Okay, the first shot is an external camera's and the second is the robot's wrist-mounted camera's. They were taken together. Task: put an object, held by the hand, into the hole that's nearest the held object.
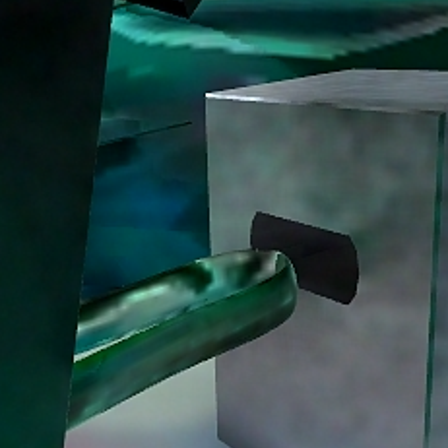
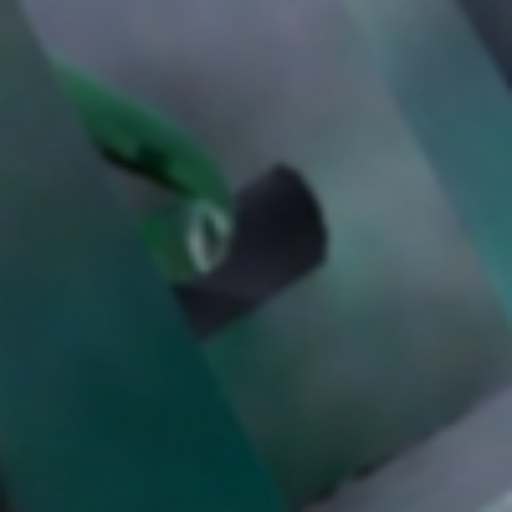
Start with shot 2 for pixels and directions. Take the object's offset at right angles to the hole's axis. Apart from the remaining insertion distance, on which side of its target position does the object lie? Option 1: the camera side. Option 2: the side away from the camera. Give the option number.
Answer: 2
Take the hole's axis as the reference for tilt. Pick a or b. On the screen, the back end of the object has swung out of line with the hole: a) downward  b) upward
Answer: b
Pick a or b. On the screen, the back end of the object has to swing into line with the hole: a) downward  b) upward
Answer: a
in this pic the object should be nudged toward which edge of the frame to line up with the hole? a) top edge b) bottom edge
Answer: b
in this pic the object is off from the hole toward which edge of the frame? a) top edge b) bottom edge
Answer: a
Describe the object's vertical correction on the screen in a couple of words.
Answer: Move it down
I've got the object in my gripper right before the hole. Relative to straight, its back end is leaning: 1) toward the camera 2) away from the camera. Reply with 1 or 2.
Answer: 2
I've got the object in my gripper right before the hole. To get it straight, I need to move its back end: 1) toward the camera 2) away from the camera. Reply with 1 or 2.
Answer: 1
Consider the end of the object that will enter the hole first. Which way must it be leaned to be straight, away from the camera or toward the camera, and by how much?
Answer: Away from the camera, 3°
